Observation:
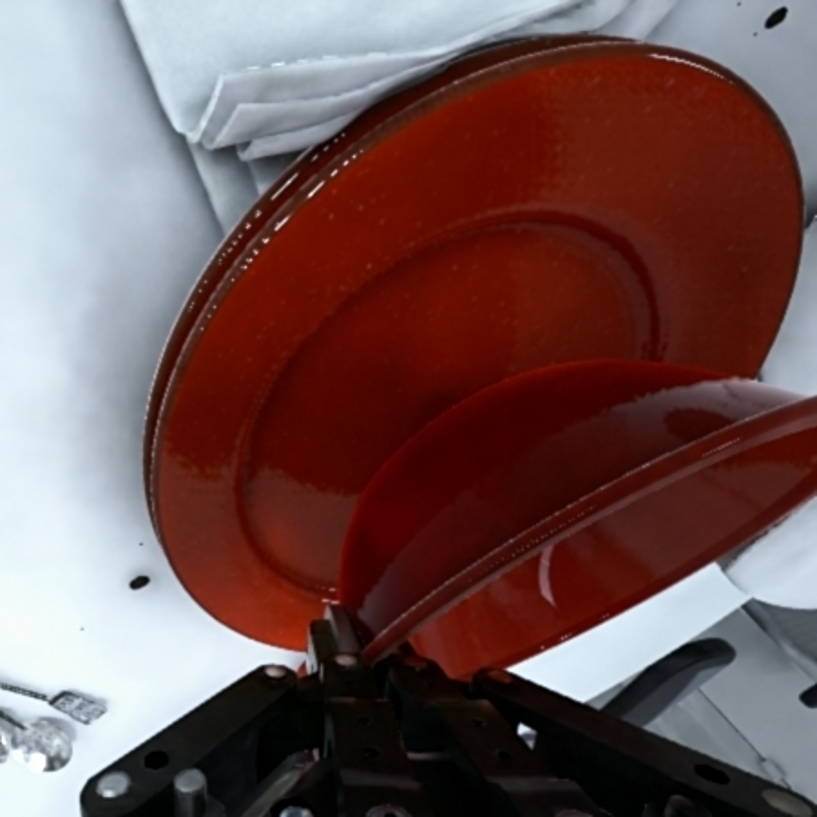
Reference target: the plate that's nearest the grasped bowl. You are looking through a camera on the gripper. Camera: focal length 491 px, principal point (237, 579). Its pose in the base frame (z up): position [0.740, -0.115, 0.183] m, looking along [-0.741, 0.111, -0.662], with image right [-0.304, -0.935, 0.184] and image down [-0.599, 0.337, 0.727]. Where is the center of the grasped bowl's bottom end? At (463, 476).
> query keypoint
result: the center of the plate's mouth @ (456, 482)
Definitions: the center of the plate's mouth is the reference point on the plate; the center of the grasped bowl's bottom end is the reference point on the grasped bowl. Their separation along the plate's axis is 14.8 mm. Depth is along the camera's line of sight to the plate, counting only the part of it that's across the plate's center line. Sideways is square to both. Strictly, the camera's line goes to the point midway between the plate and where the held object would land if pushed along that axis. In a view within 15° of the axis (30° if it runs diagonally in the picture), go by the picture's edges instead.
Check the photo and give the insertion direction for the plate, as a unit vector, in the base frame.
[0.00, 0.00, -1.00]
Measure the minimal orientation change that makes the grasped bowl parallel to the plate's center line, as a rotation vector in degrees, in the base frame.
[-5, 13, 0]
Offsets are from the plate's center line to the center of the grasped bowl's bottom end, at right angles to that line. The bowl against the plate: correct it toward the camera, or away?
away
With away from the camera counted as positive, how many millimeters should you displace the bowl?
18 mm
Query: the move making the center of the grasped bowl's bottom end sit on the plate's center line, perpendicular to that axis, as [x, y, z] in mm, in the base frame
[-17.6, -5.1, 0.0]
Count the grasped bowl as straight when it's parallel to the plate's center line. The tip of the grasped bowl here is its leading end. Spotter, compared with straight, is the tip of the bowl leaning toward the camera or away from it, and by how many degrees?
Toward the camera, 14°
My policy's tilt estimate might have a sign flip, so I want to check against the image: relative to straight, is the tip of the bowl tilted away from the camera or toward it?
The tip is tilted toward the camera.
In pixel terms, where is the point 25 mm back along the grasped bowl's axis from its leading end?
(500, 524)
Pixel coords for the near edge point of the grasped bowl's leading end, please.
(420, 423)
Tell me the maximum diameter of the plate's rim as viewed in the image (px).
709
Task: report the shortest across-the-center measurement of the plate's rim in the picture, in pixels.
430
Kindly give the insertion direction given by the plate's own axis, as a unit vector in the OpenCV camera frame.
[-0.18, -0.73, 0.66]
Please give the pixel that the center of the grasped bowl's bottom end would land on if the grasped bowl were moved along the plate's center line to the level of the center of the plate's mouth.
(445, 454)
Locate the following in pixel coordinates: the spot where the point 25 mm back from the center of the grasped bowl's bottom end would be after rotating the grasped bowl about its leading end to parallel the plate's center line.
(497, 516)
